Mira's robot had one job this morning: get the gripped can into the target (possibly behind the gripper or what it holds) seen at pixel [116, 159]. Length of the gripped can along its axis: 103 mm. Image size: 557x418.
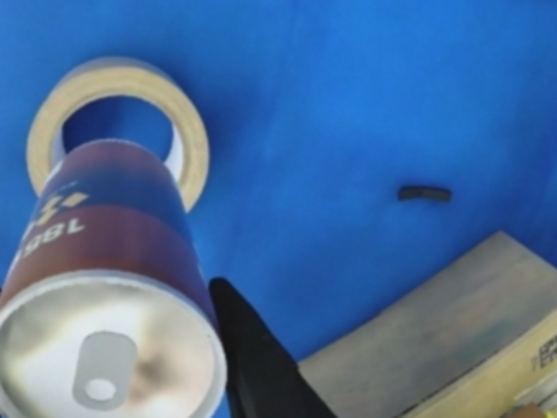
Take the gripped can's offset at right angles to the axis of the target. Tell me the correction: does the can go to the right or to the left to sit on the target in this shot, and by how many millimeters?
To the right, 1.6 millimeters
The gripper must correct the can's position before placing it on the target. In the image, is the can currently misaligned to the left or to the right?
To the left
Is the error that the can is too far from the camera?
No
